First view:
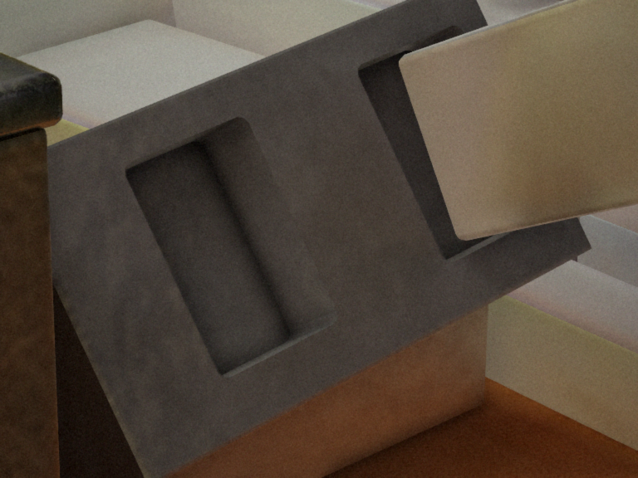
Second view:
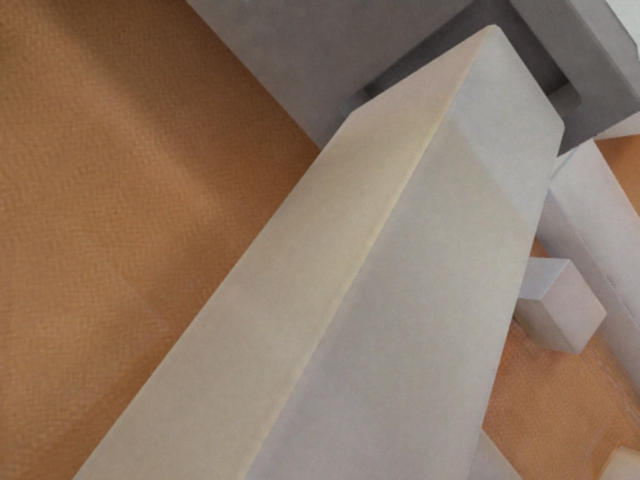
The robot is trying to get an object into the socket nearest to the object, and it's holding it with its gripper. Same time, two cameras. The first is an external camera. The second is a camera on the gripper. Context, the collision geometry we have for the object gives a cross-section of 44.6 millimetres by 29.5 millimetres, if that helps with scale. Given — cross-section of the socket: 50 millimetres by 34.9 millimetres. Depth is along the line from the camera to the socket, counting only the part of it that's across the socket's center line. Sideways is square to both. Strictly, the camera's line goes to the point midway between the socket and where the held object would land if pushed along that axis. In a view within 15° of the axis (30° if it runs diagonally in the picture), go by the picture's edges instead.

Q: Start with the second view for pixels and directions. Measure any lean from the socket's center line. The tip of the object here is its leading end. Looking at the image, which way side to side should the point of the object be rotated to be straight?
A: Left
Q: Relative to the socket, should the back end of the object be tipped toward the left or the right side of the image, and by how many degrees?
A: Toward the right side, 5 degrees
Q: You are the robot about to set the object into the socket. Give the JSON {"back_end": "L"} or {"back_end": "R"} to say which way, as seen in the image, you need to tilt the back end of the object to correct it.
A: {"back_end": "R"}
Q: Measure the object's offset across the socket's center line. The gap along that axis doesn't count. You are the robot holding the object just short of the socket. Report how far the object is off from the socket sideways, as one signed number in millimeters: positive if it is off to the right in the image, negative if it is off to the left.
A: +0.7 mm
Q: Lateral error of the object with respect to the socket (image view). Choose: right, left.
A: Right
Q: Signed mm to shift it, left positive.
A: 0.7 mm
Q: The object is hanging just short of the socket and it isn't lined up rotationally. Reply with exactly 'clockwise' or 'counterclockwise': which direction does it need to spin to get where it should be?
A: counterclockwise
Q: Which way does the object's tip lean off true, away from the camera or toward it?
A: Toward
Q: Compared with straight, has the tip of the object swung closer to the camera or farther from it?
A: closer
